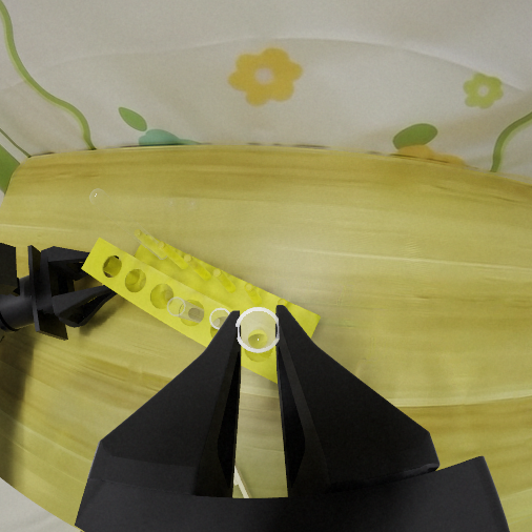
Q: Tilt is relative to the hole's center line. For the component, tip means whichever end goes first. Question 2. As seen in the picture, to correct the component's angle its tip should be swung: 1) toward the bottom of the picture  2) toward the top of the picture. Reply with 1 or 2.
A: 1
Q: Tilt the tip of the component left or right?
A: Right
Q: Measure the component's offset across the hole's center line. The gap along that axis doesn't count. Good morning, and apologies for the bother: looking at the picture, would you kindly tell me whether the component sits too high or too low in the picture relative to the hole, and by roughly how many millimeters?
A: Too high, by 6.2 mm
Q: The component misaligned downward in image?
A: No
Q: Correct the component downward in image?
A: Yes
